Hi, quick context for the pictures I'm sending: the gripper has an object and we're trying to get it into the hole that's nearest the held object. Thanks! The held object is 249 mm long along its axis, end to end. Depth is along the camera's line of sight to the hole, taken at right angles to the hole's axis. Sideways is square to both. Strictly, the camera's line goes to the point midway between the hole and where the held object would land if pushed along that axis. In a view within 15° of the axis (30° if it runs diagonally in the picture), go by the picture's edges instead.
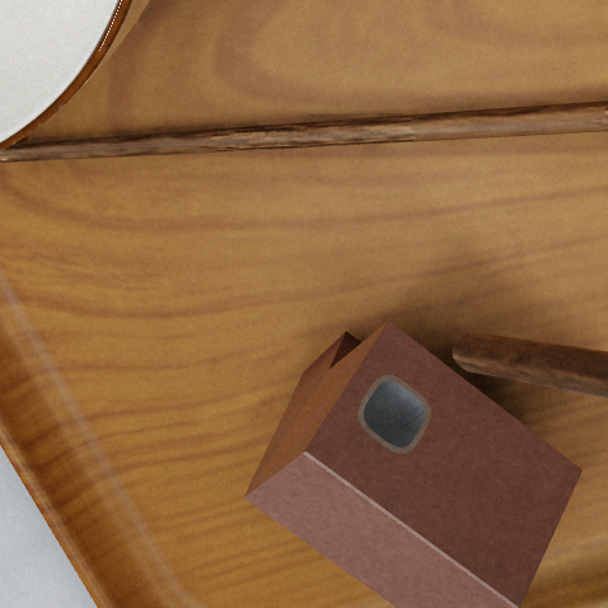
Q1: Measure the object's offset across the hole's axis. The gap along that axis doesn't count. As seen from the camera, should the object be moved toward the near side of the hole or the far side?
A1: far
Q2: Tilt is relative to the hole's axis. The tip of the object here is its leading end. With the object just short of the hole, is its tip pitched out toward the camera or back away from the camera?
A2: Back away from the camera
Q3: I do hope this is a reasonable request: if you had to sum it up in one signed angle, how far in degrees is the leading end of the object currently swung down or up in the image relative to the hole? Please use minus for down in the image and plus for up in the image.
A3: +20°
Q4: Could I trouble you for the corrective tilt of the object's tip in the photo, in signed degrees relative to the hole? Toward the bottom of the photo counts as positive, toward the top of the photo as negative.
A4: +20°
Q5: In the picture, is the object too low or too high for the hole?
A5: It's too high in the picture.
